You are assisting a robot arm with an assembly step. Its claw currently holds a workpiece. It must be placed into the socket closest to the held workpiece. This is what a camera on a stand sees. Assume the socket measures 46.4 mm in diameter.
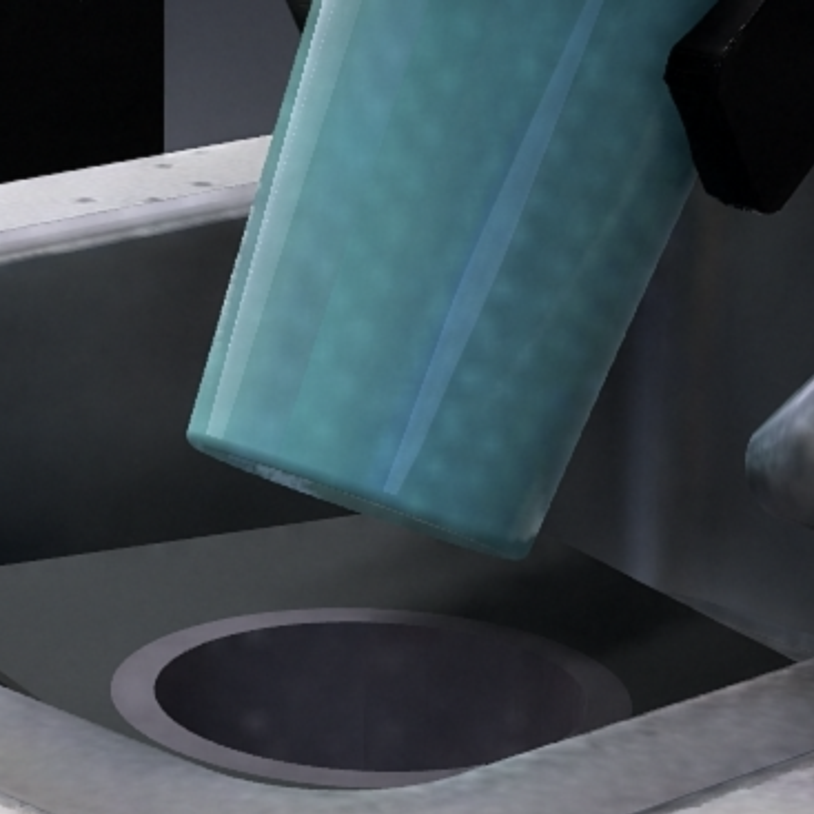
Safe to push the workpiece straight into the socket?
Not yet. Tilt the workpiece's upper end 18° left and 20° toward the camera, pivoting on its bottom. Shift the workpiece 2.4 mm right and 6.6 mm toward the camera. Then guide it straight in.
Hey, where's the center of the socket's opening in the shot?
(370, 692)
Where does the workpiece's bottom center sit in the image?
(353, 503)
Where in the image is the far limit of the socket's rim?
(371, 621)
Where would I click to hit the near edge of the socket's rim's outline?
(368, 771)
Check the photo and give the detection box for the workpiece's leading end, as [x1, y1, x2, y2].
[184, 442, 525, 563]
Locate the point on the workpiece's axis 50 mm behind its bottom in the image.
(510, 59)
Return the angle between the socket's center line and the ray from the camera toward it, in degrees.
70°
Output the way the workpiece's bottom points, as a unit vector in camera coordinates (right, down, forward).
[-0.34, 0.94, -0.02]
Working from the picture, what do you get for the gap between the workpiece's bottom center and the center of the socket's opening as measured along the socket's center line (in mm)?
18.8 mm
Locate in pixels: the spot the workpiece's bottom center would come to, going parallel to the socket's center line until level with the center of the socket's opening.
(348, 671)
